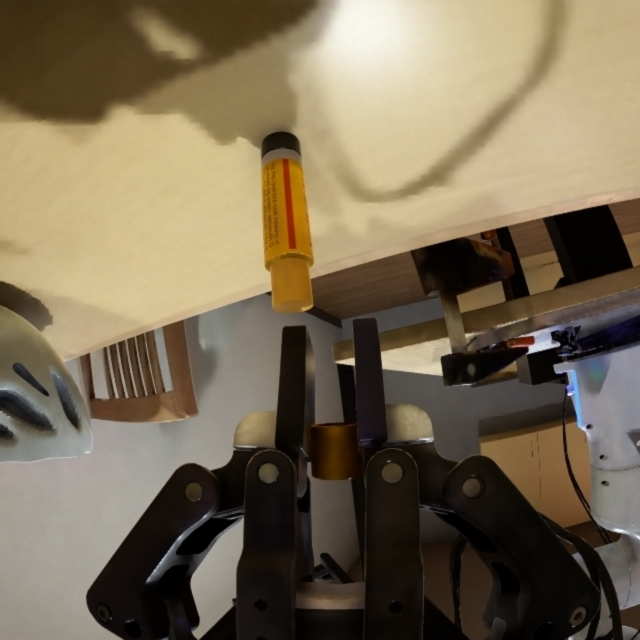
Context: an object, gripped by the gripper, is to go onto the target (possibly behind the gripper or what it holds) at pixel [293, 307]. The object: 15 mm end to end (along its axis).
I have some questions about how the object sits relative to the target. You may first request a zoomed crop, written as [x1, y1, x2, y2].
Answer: [110, 240, 420, 550]
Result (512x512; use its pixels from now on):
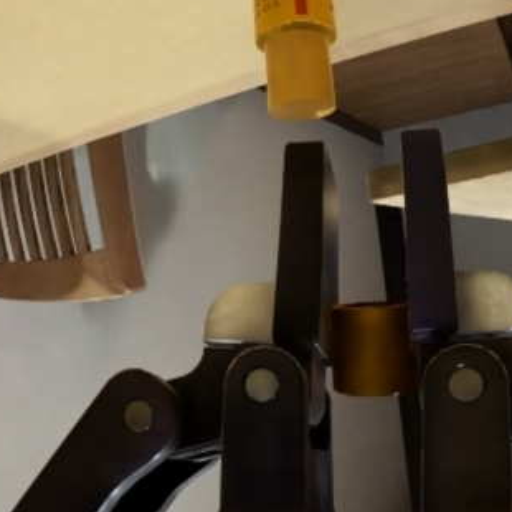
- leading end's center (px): (372, 304)
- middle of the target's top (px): (302, 110)
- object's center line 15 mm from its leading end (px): (376, 385)
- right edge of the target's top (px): (336, 107)
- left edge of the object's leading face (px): (329, 306)
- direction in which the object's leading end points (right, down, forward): [-0.04, -0.97, 0.26]
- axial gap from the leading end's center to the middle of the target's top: 34.2 mm
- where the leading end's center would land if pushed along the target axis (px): (350, 118)
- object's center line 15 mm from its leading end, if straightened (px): (382, 385)
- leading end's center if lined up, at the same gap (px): (323, 312)
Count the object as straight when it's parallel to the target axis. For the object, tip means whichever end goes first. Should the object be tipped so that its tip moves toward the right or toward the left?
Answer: Its tip should move toward the left.
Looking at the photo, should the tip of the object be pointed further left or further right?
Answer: It should be pointed further left.
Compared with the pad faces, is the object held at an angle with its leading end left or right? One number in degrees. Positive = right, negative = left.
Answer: 0
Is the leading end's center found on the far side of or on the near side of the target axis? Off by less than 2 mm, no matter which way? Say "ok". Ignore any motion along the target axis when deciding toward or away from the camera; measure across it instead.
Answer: far side
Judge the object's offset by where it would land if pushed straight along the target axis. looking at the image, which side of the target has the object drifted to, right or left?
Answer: right
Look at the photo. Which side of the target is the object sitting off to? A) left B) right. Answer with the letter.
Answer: B
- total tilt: 4°
